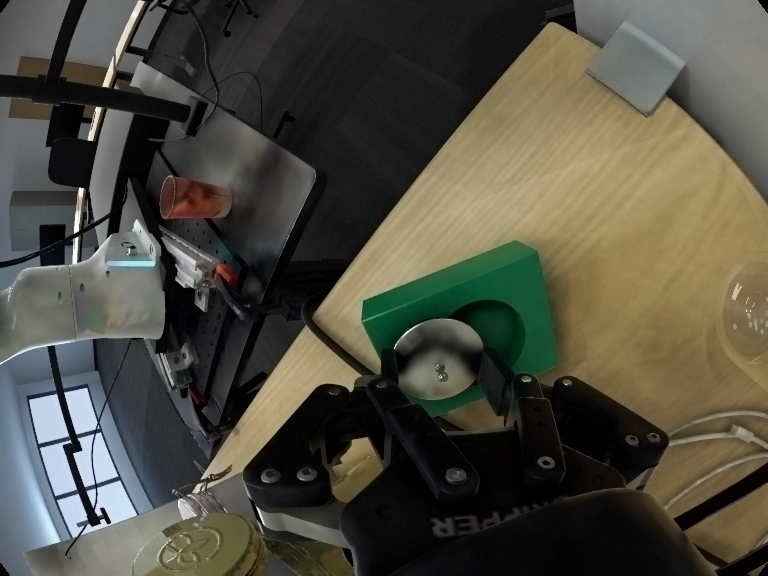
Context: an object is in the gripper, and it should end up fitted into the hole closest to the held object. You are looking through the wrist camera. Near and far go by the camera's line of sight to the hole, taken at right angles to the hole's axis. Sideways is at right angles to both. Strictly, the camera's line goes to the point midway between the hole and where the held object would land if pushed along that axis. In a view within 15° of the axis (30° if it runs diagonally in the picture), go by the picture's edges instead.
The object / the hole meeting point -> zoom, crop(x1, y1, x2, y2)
crop(290, 236, 630, 576)
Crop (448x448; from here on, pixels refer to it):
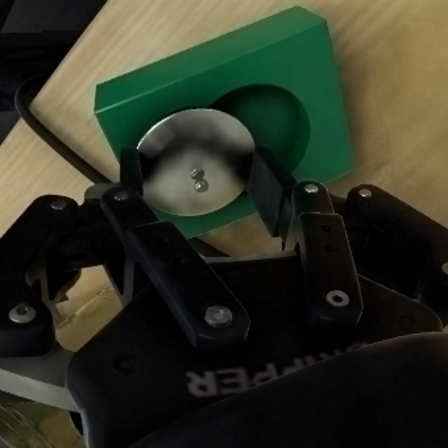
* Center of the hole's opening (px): x=252, y=143
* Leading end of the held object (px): x=192, y=156
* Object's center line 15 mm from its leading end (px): x=198, y=176
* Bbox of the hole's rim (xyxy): [189, 84, 310, 196]
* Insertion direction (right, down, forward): [-0.03, -0.32, 0.95]
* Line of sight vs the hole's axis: 34.1 degrees
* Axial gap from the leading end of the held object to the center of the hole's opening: 0.7 mm
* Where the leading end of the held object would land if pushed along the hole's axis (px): x=192, y=155
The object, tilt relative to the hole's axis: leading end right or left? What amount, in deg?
0.5 degrees right
